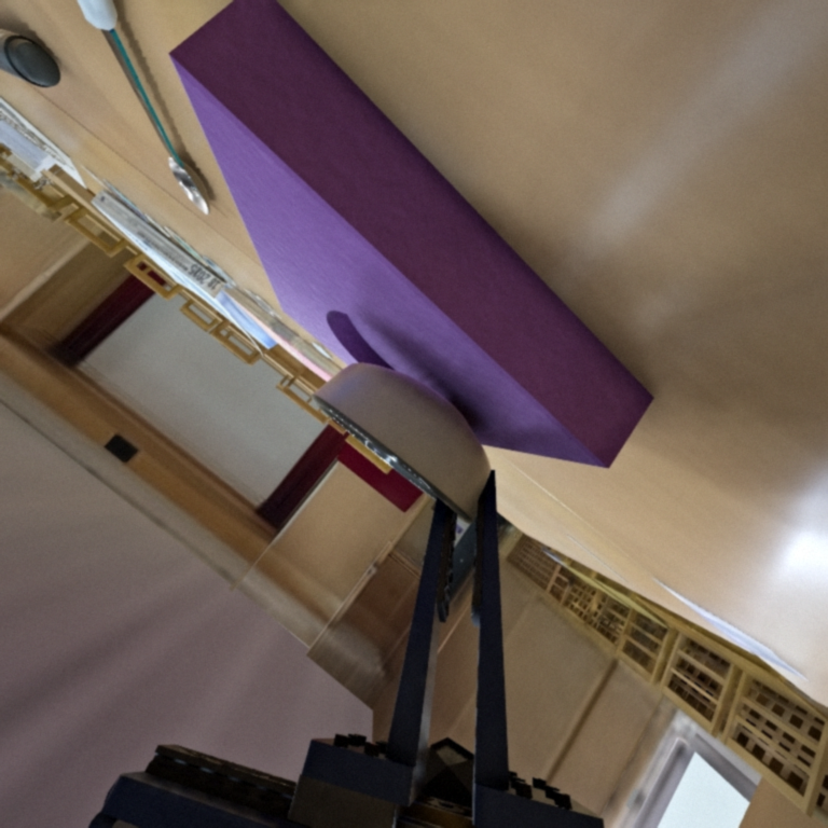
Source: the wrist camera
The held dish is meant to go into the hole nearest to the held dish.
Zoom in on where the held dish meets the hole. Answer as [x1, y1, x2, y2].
[90, 180, 580, 670]
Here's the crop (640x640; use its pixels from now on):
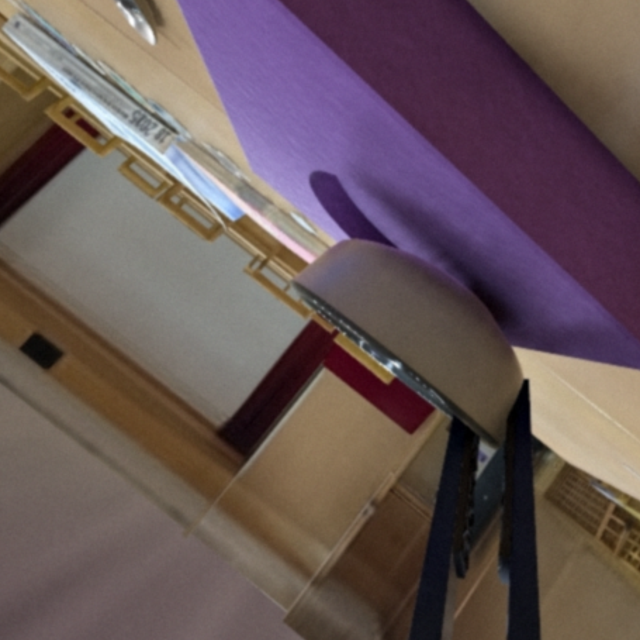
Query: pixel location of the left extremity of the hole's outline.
(307, 181)
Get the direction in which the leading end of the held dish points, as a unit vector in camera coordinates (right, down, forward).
[0.61, -0.77, 0.19]
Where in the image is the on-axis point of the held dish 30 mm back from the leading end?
(395, 357)
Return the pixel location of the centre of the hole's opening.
(395, 252)
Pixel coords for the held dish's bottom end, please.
(446, 292)
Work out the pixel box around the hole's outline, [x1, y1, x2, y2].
[309, 171, 483, 320]
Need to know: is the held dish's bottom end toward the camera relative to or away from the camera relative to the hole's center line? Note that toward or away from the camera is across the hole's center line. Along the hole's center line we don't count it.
Toward
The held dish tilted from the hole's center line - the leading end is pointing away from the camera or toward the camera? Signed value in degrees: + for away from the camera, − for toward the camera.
+1
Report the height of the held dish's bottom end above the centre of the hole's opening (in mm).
1.6 mm
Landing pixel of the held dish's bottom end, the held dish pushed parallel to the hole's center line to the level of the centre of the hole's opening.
(448, 289)
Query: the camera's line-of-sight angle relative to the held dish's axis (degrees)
76°
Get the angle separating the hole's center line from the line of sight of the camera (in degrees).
78°
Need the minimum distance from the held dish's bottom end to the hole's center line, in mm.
26.3 mm
